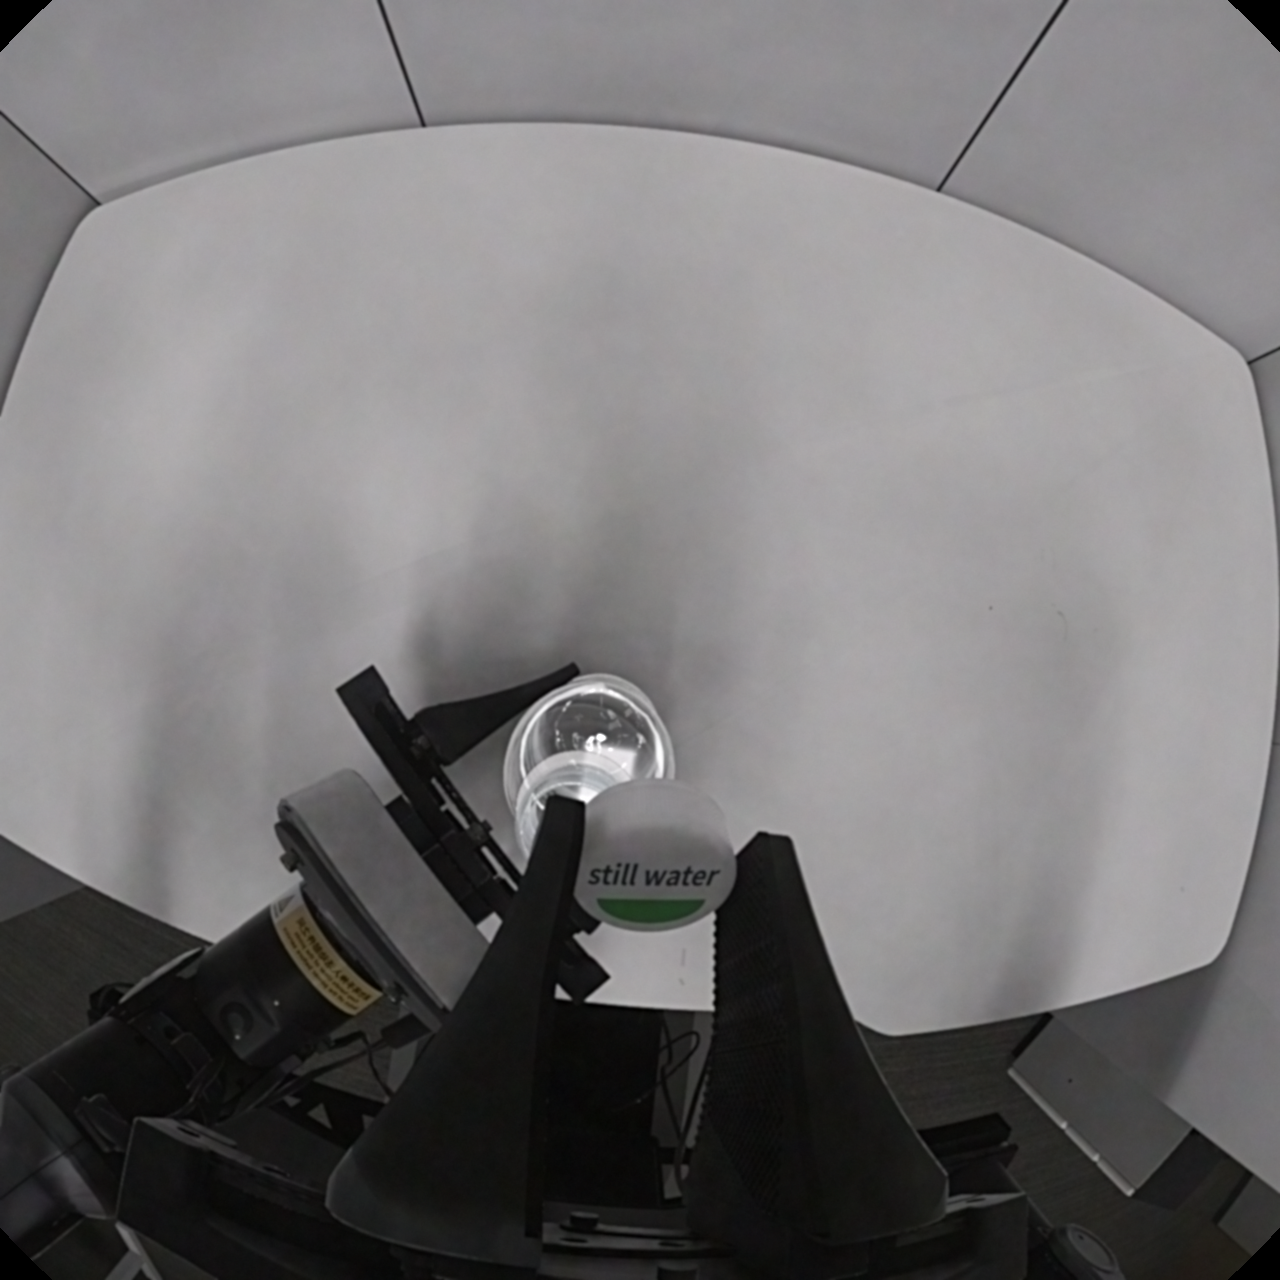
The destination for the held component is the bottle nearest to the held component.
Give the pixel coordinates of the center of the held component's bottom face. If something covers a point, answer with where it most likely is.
(650, 839)
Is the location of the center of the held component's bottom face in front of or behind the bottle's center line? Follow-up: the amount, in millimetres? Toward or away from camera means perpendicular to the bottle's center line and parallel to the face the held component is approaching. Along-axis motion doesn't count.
In front, 4.3 mm
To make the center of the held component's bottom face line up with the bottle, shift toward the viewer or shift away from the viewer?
Away
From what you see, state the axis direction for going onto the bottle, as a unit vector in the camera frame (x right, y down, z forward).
[-0.03, 0.03, 1.00]
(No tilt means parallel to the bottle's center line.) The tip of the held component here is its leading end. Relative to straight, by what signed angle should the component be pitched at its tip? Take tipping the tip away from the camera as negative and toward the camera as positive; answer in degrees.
-25°
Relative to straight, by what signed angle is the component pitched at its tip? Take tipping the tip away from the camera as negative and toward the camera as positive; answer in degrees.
+25°
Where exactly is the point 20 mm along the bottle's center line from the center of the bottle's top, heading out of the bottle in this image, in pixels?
(564, 863)
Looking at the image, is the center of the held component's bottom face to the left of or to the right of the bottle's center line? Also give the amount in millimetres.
Right, 16.3 mm
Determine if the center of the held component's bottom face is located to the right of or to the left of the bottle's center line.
Right
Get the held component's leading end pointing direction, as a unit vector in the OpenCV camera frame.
[-0.04, -0.40, 0.92]
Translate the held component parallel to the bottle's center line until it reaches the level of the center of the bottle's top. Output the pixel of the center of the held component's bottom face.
(647, 820)
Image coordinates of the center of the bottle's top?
(572, 833)
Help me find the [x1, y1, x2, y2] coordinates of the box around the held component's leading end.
[571, 777, 728, 892]
